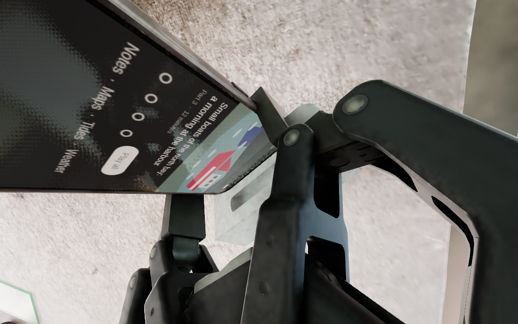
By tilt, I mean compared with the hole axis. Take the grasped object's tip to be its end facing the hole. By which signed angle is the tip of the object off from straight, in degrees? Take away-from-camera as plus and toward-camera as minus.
+20°
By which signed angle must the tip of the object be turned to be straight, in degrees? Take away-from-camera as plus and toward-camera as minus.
-20°
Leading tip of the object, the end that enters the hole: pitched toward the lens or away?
Away
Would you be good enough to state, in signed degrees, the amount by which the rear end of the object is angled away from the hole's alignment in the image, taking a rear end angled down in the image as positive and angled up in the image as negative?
+10°
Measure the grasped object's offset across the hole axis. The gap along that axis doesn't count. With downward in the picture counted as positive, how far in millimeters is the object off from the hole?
-8 mm
